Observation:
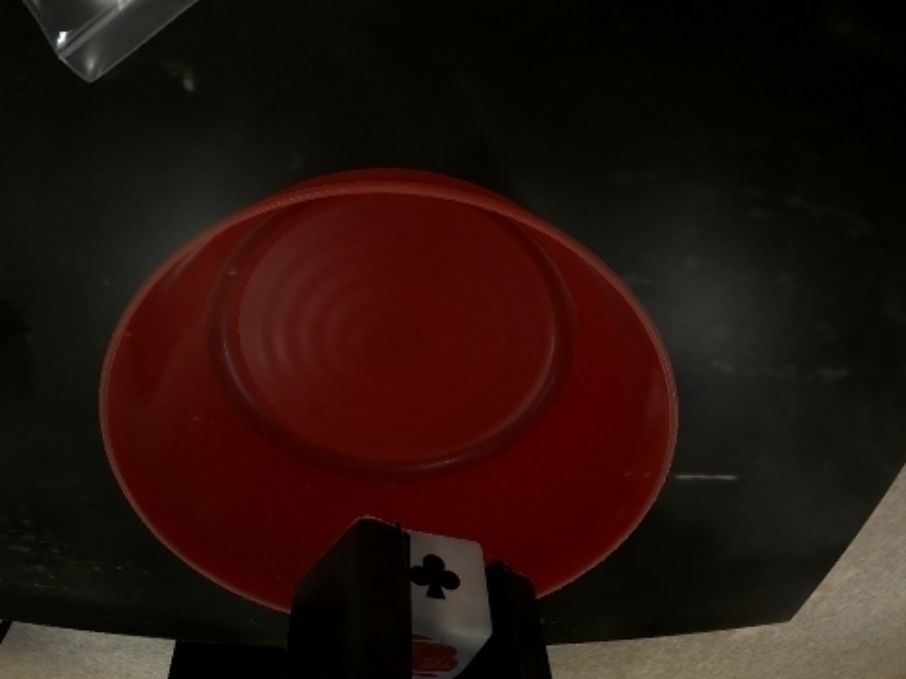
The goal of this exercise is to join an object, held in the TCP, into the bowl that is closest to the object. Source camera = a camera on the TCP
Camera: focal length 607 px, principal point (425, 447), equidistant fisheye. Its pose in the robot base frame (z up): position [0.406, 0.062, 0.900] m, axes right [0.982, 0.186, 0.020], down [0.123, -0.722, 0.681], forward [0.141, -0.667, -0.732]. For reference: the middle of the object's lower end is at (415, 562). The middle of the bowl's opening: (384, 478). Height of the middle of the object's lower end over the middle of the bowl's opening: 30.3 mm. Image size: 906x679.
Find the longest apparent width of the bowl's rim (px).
565 px
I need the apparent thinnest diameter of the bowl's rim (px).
428 px
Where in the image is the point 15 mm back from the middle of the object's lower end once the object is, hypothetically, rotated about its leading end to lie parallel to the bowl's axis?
(416, 650)
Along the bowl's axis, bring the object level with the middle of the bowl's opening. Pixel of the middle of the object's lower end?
(413, 429)
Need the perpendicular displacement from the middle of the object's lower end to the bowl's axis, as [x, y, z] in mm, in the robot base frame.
[-3.5, -13.8, 0.0]
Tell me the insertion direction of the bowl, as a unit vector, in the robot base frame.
[0.00, 0.00, -1.00]
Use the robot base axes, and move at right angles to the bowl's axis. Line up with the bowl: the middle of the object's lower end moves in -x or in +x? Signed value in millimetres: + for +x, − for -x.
-3
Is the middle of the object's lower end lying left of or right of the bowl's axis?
Right
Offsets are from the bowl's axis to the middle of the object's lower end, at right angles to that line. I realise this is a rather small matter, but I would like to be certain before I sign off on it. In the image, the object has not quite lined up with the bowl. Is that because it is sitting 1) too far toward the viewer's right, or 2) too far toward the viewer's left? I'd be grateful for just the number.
1
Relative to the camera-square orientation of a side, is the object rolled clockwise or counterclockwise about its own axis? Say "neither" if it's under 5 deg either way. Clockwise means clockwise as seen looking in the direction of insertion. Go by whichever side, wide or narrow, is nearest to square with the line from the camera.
Clockwise
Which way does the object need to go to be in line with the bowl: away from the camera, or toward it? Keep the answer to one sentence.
It needs to go away from the camera.
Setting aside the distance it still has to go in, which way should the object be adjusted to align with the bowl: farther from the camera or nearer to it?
Farther
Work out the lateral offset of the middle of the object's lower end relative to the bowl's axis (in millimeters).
14 mm
